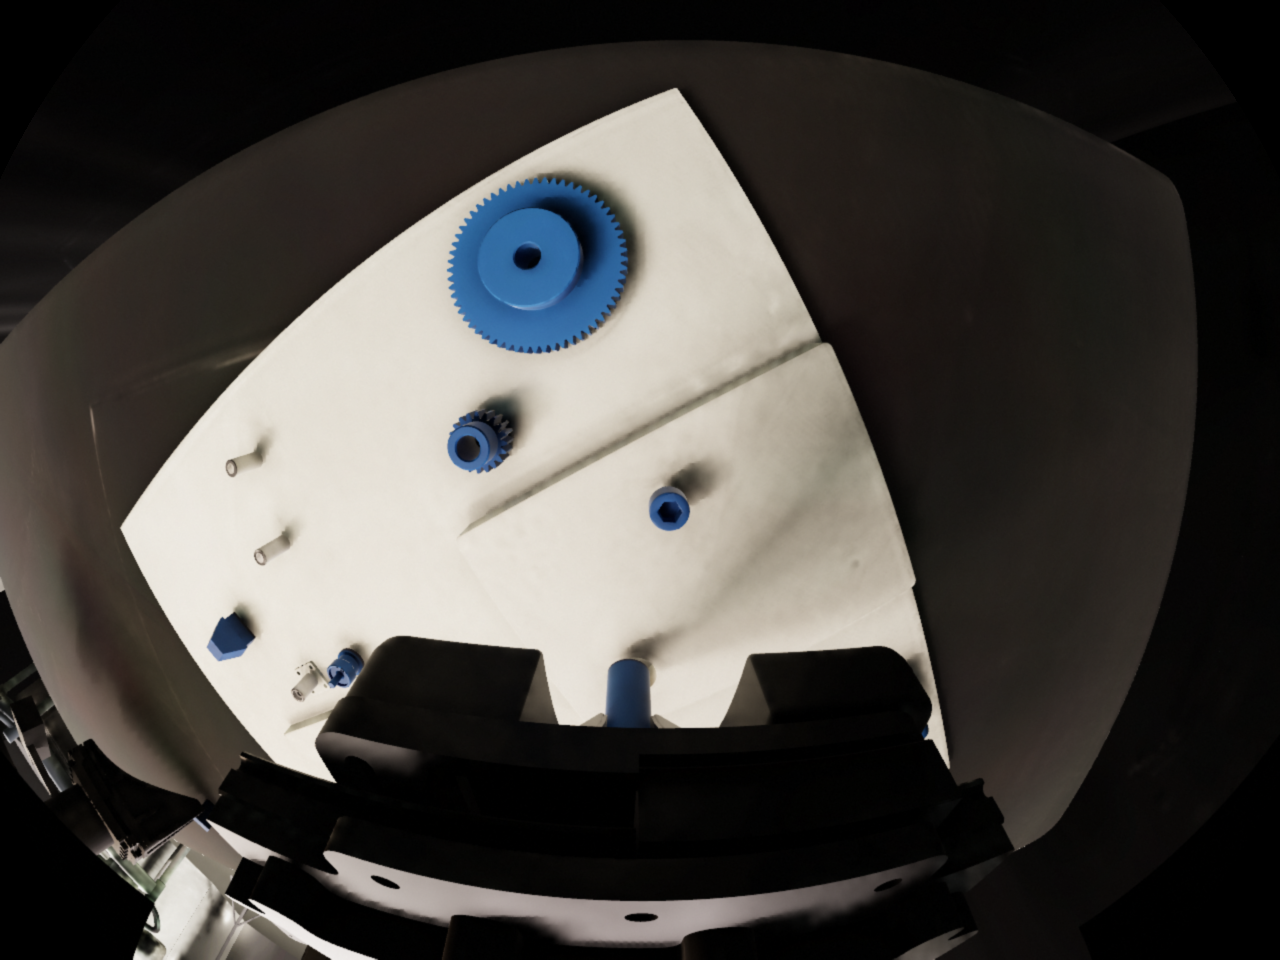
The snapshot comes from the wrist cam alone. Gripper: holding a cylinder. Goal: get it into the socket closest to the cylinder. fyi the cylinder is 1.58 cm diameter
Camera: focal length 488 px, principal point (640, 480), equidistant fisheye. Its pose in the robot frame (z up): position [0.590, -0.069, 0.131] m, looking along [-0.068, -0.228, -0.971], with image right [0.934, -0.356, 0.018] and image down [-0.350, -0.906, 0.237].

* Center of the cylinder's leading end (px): (628, 673)
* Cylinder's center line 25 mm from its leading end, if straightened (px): (628, 716)
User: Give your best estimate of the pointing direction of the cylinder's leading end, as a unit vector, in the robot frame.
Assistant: [0.05, 0.11, -0.99]
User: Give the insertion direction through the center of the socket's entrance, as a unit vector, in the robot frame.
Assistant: [0.00, 0.00, -1.00]
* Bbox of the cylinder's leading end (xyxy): [607, 657, 649, 687]
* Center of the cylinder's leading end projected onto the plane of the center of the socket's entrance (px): (628, 662)
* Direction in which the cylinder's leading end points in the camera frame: [-0.01, -0.35, 0.94]
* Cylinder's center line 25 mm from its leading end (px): (628, 722)
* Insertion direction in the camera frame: [-0.02, -0.24, 0.97]
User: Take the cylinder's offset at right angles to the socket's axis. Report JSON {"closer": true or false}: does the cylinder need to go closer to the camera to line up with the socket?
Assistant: {"closer": false}
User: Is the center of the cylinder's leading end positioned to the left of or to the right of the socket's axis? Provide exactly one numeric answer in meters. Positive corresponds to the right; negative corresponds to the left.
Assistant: -0.002
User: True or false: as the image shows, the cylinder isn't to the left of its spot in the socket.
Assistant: False
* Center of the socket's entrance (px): (634, 675)
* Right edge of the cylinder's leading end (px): (649, 673)
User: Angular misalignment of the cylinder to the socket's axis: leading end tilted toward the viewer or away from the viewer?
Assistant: Toward
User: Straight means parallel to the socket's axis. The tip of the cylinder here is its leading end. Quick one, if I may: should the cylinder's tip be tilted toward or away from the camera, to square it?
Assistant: Away
